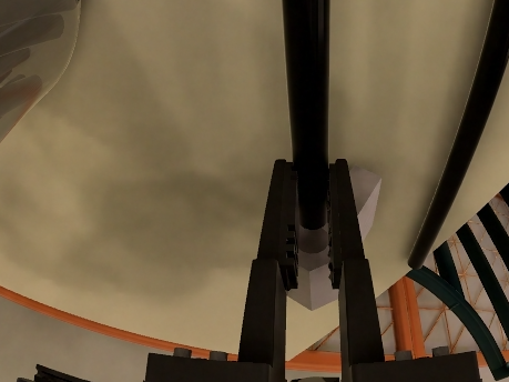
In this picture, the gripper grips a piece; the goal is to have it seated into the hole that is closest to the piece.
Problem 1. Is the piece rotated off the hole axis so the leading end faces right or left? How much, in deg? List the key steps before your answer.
Leading end at [312, 218]
50 mm back along its center line: [308, 97]
If it were straight, that would be at [310, 100]
The difference has a component of 1.7 px left
At about 3.69 px/mm, that's 1.7 / 3.69 = 0.5 mm
Its back end leans asin(0.5 / 50) = 1° that way, so its leading end points right
Answer: Right, 1°

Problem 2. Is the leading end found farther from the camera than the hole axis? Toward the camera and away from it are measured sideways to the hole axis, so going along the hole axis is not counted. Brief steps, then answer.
Leading end at [312, 218], hole at [312, 239]
Gap along the axis ≈ 7.9 mm
Pushed straight in, it lands at [313, 230]
Its miss has a component of 8.4 px farther from the camera
Scale that way ≈ 2.03 px/mm
Offset = 8.4 / 2.03 = 4.1 mm
Answer: Yes

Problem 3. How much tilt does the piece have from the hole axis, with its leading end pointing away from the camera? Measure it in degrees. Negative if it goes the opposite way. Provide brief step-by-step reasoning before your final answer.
If it were straight, the piece would be seen about 39° from end-on
It's seen about 41° from end-on
Its back end leans 41 - 39 = 2° farther from the camera, so its leading end points closer to the camera
Answer: -2

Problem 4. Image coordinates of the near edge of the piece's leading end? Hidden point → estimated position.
[313, 230]

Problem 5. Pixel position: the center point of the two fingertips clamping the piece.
[311, 177]

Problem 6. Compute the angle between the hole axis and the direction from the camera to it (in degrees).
36°

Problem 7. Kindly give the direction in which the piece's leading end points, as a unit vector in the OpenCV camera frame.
[0.00, 0.65, 0.76]

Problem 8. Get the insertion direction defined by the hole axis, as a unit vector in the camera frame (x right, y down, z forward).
[-0.01, 0.63, 0.78]
